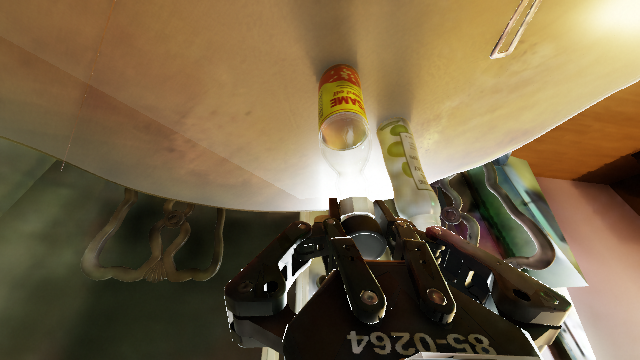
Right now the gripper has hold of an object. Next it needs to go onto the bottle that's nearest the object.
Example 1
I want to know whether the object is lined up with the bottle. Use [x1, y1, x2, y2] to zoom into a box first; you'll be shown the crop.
[300, 200, 400, 300]
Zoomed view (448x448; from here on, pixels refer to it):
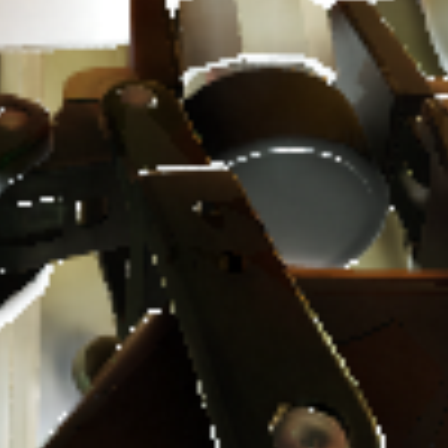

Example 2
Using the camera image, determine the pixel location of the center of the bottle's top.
[253, 87]

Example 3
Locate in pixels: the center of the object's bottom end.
[258, 142]

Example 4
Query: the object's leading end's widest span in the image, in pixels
201

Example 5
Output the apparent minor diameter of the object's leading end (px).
145

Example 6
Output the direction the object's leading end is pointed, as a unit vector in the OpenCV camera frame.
[-0.01, -0.49, 0.87]

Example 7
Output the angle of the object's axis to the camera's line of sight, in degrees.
46

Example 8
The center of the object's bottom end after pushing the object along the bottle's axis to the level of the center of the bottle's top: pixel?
[251, 87]

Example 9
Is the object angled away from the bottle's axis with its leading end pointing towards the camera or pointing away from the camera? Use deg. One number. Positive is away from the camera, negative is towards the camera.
+27

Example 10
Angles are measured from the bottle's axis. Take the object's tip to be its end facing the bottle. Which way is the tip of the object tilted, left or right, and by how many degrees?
Left, 5 degrees

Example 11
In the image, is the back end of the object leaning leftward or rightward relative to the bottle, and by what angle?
Rightward, 5°

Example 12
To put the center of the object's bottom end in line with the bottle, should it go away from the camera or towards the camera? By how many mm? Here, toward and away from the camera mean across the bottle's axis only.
0 mm

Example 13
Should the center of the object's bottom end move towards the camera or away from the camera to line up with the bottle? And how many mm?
0 mm
